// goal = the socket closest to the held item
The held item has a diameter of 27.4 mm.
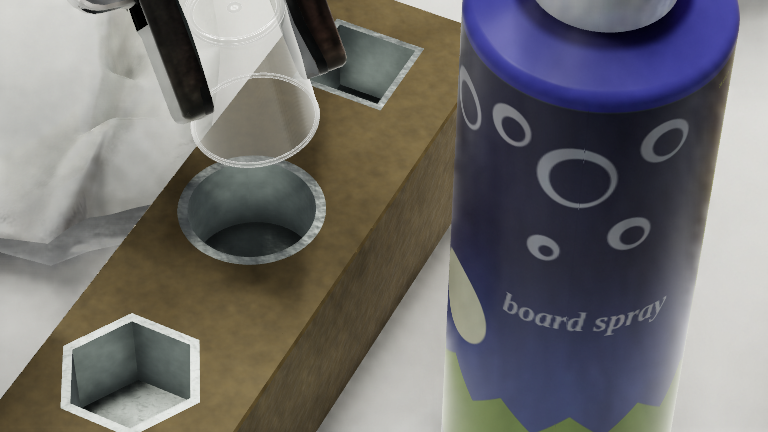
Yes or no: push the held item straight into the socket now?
No. Tilt the held item's rear end 5.6 deg right, pivoting on its leading end. Shift the held item 1.7 mm left and 2.4 mm away from the camera. Then slide it straight in.

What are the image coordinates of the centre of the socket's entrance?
(251, 208)

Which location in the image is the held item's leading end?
(255, 120)

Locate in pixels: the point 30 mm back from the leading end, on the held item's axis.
(236, 17)

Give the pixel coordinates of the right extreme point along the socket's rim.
(315, 205)

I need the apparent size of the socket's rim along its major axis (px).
129 px

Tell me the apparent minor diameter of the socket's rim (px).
94 px

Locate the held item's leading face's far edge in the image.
(253, 75)

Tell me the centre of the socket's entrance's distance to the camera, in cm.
50.6 cm

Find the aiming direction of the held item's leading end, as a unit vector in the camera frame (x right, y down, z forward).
[0.09, 0.67, 0.74]

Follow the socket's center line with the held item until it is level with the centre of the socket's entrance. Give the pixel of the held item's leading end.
(259, 216)
